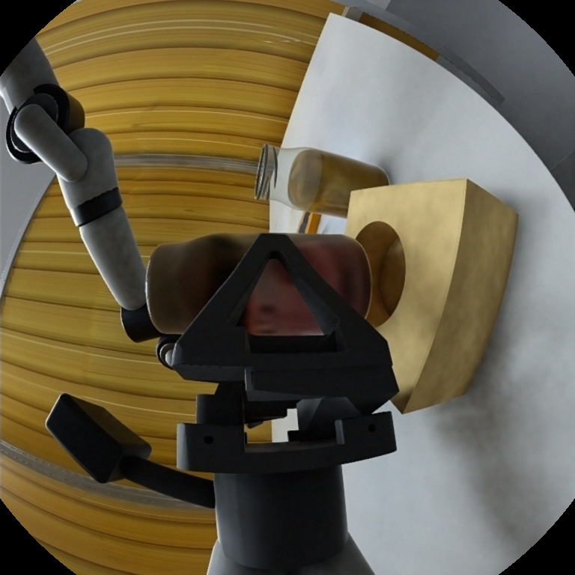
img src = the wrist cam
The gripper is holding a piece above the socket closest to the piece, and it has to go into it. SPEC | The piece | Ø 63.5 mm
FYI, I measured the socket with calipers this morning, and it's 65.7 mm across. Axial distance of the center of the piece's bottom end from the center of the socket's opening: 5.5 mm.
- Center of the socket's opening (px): (370, 274)
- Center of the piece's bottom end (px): (351, 284)
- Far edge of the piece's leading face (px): (335, 281)
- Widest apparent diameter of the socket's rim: 107 px
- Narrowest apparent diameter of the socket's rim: 59 px
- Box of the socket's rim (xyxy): [345, 221, 405, 328]
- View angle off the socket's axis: 57°
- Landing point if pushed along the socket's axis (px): (359, 285)
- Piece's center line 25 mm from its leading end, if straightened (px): (316, 281)
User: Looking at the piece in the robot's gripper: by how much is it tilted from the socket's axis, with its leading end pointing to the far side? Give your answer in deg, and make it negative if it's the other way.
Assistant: -3
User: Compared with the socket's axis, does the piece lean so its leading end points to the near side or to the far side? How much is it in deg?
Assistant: 3° to the near side
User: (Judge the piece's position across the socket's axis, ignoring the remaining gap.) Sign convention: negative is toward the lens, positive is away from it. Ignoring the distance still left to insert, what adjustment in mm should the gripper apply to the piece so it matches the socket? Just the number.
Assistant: -12.1
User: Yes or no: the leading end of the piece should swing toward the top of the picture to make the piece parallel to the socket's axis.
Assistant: No
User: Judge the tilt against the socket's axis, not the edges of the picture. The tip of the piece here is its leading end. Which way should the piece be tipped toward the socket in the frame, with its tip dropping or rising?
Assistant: dropping
